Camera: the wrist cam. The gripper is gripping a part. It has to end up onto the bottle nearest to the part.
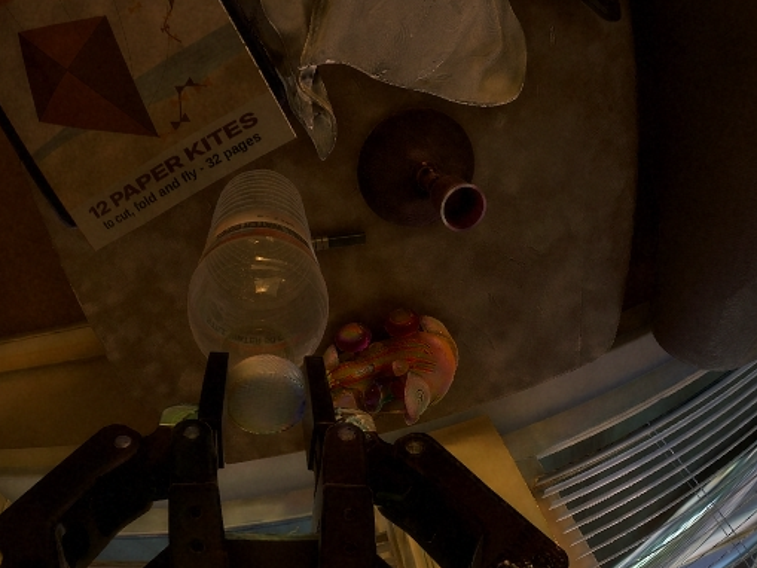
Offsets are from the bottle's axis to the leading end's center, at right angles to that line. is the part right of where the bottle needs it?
yes

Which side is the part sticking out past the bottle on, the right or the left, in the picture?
right

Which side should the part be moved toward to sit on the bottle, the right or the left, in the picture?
left

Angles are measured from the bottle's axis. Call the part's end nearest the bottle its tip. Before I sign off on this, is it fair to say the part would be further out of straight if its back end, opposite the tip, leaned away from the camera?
No

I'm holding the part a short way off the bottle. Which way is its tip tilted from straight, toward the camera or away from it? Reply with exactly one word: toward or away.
away

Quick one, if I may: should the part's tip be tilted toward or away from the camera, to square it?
Toward
